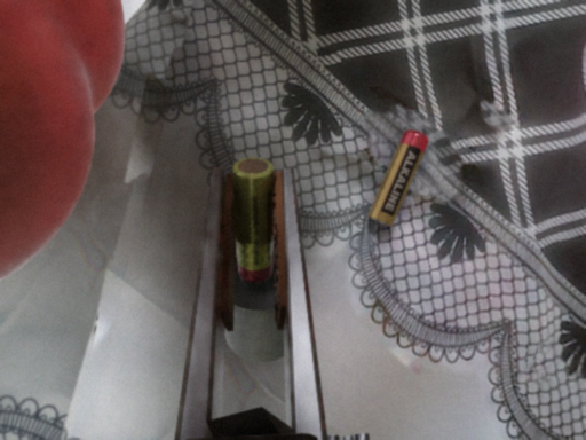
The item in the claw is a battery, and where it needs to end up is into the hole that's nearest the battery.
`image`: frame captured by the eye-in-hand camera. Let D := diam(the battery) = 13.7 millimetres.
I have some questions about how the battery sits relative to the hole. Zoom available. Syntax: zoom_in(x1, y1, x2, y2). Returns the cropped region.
zoom_in(190, 180, 340, 330)
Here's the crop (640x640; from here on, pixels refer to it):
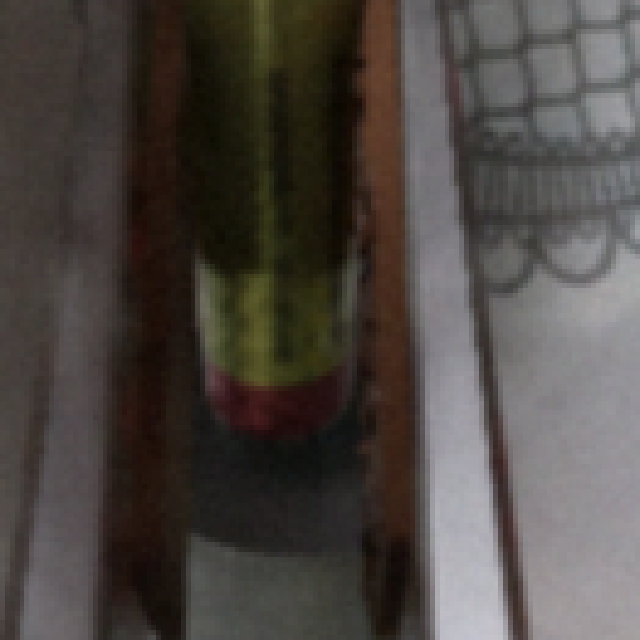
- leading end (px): x=279, y=407
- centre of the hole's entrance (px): x=301, y=417
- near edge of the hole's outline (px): x=305, y=481
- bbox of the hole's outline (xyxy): [216, 358, 386, 481]
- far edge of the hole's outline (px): x=298, y=357
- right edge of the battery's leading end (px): x=342, y=404
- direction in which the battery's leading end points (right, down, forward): [-0.04, 0.80, 0.59]
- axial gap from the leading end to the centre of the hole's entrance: 2.6 mm
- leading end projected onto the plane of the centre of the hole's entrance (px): x=280, y=426
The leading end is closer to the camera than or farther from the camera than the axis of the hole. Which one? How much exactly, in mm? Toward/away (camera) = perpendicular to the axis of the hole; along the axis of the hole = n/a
closer, 1.0 mm
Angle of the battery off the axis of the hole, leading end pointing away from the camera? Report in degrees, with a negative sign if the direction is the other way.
-1
